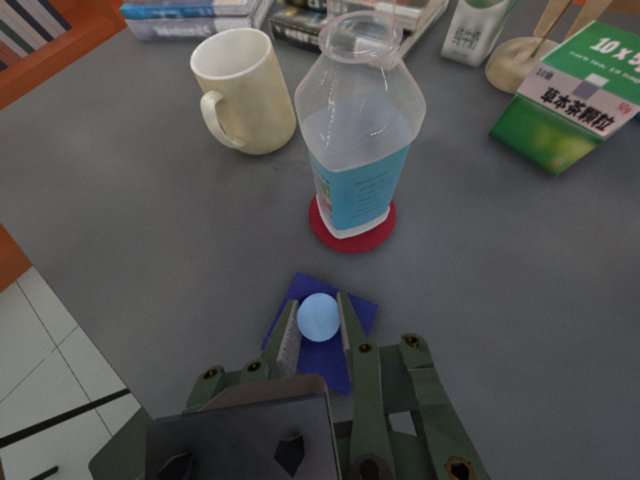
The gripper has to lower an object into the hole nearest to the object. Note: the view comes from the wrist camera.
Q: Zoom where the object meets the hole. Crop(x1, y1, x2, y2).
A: crop(290, 250, 410, 370)
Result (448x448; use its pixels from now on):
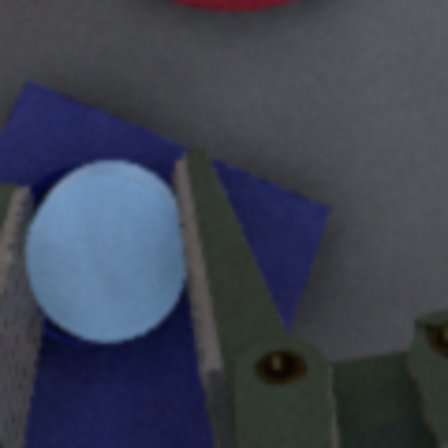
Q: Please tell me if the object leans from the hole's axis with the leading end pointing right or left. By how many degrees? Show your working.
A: Leading end at x=112, y=237
10 mm back along its center line: x=108, y=247
If it were straight, that would be at x=106, y=233
The difference has a component of 1.9 px right
At about 5.01 px/mm, that's 1.9 / 5.01 = 0.4 mm
Its back end leans asin(0.4 / 10) = 2° that way, so its leading end points left
Answer: 2° left
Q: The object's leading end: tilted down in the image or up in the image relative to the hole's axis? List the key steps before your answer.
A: Leading end at x=112, y=237
10 mm back along its center line: x=108, y=247
If it were straight, that would be at x=106, y=233
The difference has a component of 13.7 px down in the image
At about 5.31 px/mm, that's 13.7 / 5.31 = 2.6 mm
Its back end leans asin(2.6 / 10) = 15° that way, so its leading end points up in the image
Answer: Up
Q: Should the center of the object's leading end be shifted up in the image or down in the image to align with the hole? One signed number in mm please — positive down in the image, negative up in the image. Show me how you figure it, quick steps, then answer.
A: Leading end at x=112, y=237, hole at x=86, y=250
Gap along the axis ≈ 6.7 mm
Pushed straight in, it lands at x=115, y=238
Its miss has a component of 11.6 px up in the image
Scale that way ≈ 4.86 px/mm
Offset = 11.6 / 4.86 = 2.4 mm
Answer: 2.4
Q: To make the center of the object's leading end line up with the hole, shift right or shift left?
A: Left
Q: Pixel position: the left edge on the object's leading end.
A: x=37, y=238
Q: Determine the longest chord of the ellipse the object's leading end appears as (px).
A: 155
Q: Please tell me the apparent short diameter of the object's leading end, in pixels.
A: 148
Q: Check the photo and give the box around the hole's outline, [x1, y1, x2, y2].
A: [2, 164, 170, 343]
